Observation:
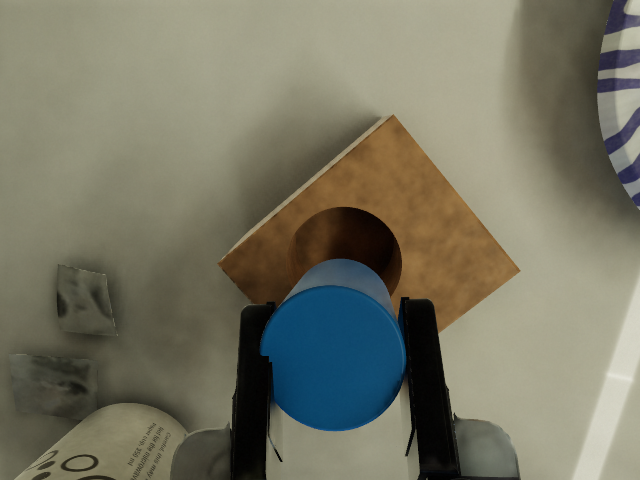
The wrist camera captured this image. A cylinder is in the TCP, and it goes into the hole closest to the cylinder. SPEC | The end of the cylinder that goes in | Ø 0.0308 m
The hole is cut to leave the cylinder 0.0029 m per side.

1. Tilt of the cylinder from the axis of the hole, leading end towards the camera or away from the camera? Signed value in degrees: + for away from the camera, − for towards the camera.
8.3
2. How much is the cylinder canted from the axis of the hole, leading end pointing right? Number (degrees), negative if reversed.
0.5
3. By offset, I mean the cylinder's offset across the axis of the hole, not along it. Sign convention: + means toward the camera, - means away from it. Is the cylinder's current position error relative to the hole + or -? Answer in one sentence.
The error is -.
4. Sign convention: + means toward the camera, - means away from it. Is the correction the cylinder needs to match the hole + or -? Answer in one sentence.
The correction is +.
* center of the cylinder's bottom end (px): (341, 308)
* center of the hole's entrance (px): (343, 264)
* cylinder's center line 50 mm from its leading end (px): (337, 345)
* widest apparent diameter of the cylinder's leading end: 100 px
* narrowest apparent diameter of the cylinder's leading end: 97 px
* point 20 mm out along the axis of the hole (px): (343, 280)
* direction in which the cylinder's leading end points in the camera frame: [0.05, -0.05, 1.00]
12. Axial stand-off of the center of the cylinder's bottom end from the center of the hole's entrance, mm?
Hard to tell when looking along the axis: about 3 to 23 mm. A side view would settle it.
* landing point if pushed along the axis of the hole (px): (341, 299)
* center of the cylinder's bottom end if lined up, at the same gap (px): (343, 271)
